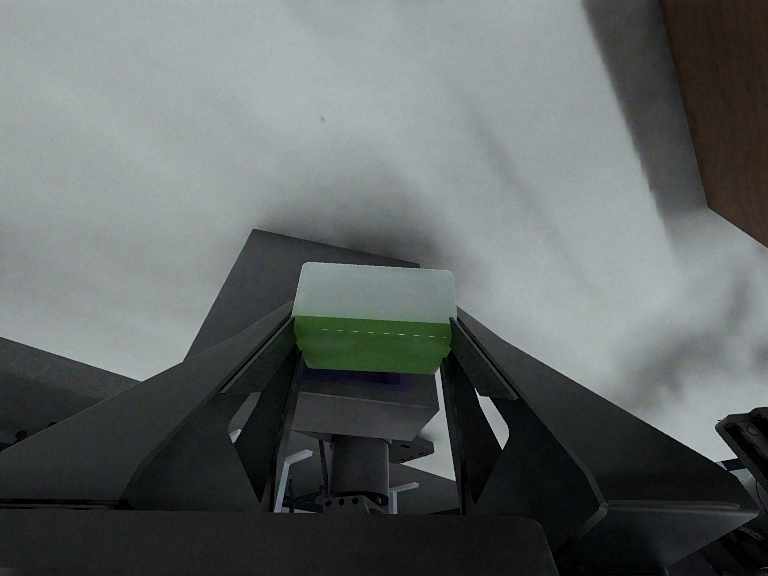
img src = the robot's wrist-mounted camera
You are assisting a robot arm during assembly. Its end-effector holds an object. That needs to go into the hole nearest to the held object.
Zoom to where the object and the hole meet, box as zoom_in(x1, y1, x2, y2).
zoom_in(160, 120, 520, 480)
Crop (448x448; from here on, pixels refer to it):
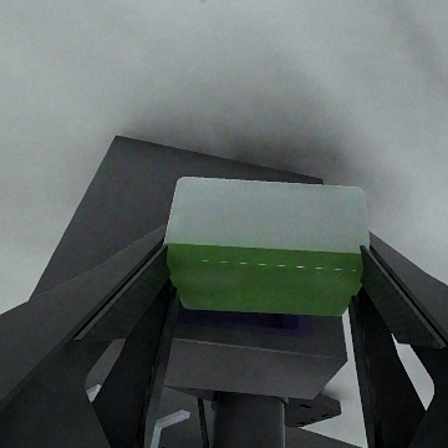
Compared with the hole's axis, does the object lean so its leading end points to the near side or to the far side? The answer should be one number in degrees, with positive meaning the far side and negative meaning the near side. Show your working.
Leading end at (265, 276)
30 mm back along its center line: (269, 233)
If it were straight, that would be at (291, 216)
The difference has a component of 20.2 px to the near side
At about 2.51 px/mm, that's 20.2 / 2.51 = 8.0 mm
Its back end leans asin(8.0 / 30) = 15° that way, so its leading end points to the far side
=> +15
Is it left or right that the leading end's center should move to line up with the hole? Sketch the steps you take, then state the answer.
Leading end at (265, 276), hole at (224, 284)
Gap along the axis ≈ 8.8 mm
Pushed straight in, it lands at (259, 290)
Its miss has a component of 34.9 px right
Scale that way ≈ 2.85 px/mm
Offset = 34.9 / 2.85 = 12.2 mm
=> Left
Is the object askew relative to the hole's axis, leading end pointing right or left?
Right
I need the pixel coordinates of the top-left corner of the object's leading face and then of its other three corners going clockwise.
(194, 238), (339, 246), (343, 318), (182, 310)
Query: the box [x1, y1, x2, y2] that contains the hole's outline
[135, 241, 299, 330]
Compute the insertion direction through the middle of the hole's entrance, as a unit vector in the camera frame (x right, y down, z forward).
[-0.27, 0.69, 0.67]
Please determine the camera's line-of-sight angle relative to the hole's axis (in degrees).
35°
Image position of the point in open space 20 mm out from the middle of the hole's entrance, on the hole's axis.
(235, 248)
